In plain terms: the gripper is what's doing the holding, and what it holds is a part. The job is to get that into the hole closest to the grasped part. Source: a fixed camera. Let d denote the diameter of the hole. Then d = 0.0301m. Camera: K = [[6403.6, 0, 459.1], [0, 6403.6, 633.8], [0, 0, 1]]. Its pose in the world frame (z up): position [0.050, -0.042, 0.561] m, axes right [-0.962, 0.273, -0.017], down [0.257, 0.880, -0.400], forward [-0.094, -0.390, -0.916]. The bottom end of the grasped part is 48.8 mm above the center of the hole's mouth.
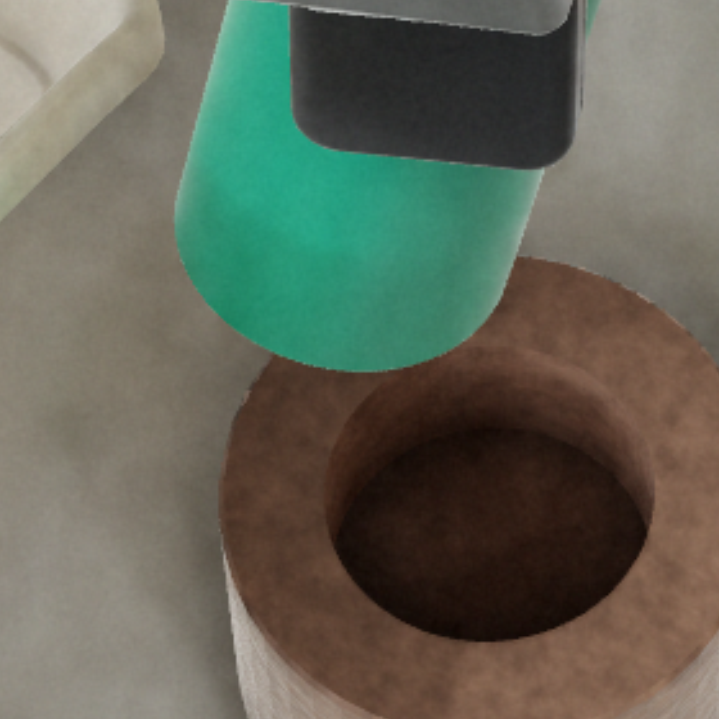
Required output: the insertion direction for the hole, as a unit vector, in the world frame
[0.00, 0.00, -1.00]
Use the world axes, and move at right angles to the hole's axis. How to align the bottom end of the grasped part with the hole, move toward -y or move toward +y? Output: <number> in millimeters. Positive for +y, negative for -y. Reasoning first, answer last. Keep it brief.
Move to the right ≈ 11.6 mm, along [-0.97, 0.22, 0.00]
Move further from the camera ≈ -1.5 mm, along [-0.22, -0.97, 0.00]
y: 11.6 × 0.22 + -1.5 × -0.97 = 4.0 mm
Answer: 4.0
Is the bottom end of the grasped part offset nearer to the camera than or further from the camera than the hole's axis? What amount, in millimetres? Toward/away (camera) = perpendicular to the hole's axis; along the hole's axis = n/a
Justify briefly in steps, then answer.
Bottom at (342, 238), hole at (489, 492)
Gap along the axis ≈ 48.8 mm
Pushed straight in, it lands at (360, 484)
Its miss has a component of 14.7 px further from the camera
Scale that way ≈ 10.01 px/mm
Offset = 14.7 / 10.01 = 1.5 mm
Answer: Further, 1.5 mm
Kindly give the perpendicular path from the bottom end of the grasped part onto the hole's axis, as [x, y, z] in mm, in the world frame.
[-11.0, 4.0, 0.0]
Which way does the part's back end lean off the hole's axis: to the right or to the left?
Right
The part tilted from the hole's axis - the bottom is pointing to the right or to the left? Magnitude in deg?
Left, 12°
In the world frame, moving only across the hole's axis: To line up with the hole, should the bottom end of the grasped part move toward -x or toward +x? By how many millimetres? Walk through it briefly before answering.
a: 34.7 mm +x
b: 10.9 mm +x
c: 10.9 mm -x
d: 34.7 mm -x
Move to the right ≈ 11.6 mm, along [-0.97, 0.22, 0.00]
Move further from the camera ≈ -1.5 mm, along [-0.22, -0.97, 0.00]
x: 11.6 × -0.97 + -1.5 × -0.22 = -10.9 mm
Answer: c
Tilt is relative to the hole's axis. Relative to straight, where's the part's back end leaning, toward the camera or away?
It's leaning away from the camera.
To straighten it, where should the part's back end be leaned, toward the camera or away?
It should be leaned toward the camera.
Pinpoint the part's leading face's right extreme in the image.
(510, 252)
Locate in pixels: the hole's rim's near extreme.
(498, 644)
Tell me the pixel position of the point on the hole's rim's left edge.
(323, 501)
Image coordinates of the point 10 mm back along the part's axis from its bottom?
(363, 164)
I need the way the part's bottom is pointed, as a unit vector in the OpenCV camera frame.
[-0.19, 0.56, 0.81]
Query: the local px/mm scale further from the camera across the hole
10.0
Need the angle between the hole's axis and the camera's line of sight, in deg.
25°
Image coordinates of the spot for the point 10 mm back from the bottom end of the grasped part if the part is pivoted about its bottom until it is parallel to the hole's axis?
(338, 183)
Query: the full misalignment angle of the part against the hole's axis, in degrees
16°
